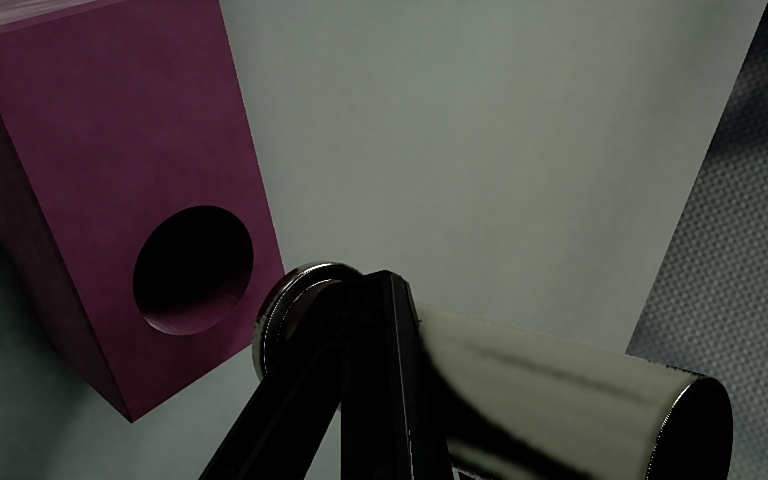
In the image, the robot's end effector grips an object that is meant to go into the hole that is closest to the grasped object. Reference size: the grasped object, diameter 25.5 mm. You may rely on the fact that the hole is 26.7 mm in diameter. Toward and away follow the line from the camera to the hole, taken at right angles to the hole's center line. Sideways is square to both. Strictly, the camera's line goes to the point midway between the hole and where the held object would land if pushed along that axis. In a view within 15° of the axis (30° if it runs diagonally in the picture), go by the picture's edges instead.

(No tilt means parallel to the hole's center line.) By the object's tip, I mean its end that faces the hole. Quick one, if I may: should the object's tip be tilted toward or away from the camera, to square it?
Toward
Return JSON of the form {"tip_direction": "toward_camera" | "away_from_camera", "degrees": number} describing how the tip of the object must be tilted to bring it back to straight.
{"tip_direction": "toward_camera", "degrees": 10}
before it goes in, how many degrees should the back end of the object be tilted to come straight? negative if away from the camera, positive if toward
-10°
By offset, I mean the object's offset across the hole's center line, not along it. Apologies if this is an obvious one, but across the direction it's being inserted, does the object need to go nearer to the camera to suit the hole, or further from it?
nearer
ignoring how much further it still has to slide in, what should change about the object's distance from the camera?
make it closer
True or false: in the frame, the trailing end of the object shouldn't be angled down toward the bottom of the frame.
False
